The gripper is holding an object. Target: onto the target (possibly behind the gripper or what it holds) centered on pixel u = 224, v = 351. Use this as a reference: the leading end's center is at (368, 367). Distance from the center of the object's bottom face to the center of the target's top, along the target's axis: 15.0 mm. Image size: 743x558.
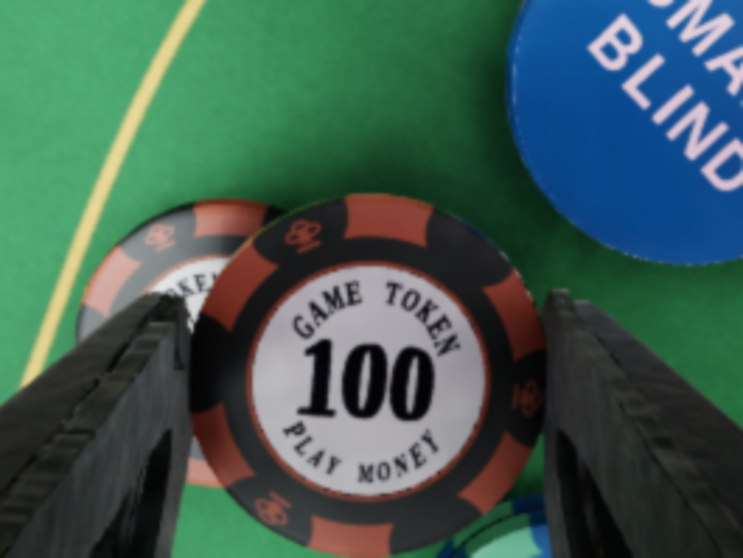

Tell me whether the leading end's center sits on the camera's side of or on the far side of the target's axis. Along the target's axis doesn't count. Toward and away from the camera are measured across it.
Camera's side
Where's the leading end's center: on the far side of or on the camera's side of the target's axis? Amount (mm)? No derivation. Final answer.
Camera's side, 10 mm
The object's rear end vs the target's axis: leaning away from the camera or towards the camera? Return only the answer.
Towards
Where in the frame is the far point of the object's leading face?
(334, 538)
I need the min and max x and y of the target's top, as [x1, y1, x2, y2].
[71, 206, 374, 491]
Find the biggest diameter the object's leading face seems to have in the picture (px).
355 px
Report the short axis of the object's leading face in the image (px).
346 px
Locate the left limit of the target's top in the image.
(72, 324)
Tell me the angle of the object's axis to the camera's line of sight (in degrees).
25 degrees
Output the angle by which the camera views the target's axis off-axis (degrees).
31 degrees
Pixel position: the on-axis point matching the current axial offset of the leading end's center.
(199, 423)
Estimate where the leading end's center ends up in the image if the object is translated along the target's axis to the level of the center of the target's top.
(370, 304)
